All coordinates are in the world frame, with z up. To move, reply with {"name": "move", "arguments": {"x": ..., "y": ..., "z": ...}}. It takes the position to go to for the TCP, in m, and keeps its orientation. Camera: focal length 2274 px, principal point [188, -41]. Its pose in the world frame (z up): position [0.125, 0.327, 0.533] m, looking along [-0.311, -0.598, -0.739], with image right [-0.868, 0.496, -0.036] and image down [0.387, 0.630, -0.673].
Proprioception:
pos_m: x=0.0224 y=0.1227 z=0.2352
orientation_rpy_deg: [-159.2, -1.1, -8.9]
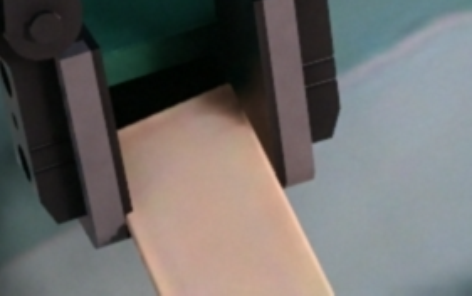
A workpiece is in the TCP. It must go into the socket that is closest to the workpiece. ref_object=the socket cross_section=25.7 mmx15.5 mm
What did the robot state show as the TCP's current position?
x=0.0224 y=0.1227 z=0.2352
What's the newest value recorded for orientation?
[-159.2, -1.1, -8.9]
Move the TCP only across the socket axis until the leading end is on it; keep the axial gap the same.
{"name": "move", "arguments": {"x": 0.0188, "y": 0.1231, "z": 0.2356}}
